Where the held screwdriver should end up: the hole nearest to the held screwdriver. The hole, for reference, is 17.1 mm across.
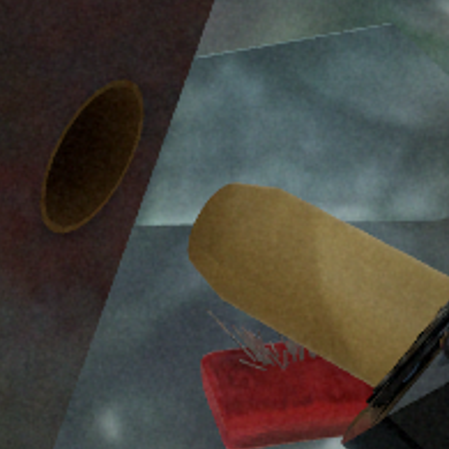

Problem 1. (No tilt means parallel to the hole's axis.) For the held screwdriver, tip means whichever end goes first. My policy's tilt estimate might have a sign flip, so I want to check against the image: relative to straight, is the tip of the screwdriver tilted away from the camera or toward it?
The tip is tilted away from the camera.
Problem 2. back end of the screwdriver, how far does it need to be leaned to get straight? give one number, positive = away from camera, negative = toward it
+7.3°
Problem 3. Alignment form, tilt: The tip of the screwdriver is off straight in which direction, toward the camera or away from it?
The tip is off straight by 7.3° away from the camera.
